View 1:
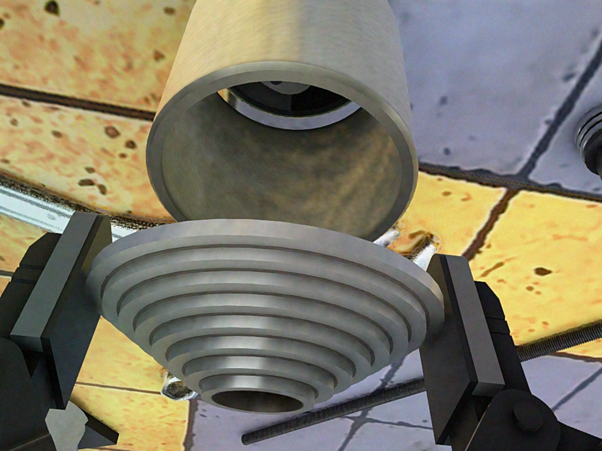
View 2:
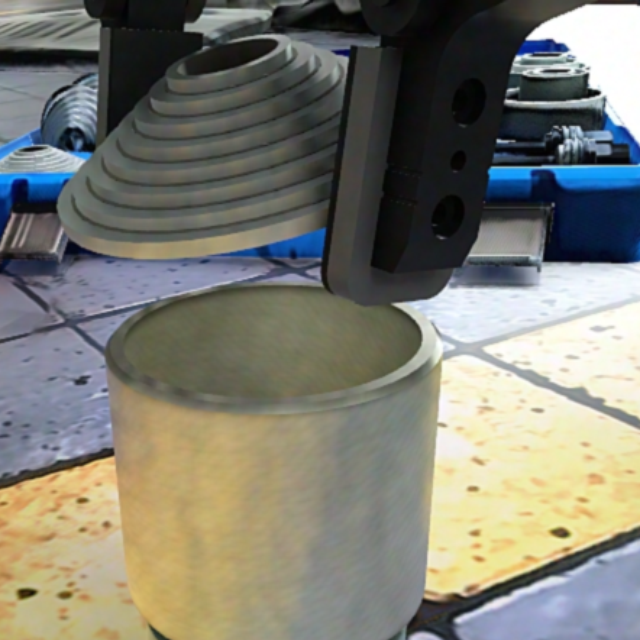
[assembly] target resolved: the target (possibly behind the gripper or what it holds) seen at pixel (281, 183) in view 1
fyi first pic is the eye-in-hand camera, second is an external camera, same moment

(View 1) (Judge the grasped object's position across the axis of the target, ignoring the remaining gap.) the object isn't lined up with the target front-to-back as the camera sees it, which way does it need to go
forward, toward the camera
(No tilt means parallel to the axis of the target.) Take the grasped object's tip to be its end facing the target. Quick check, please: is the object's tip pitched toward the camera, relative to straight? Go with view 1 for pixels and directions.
Yes
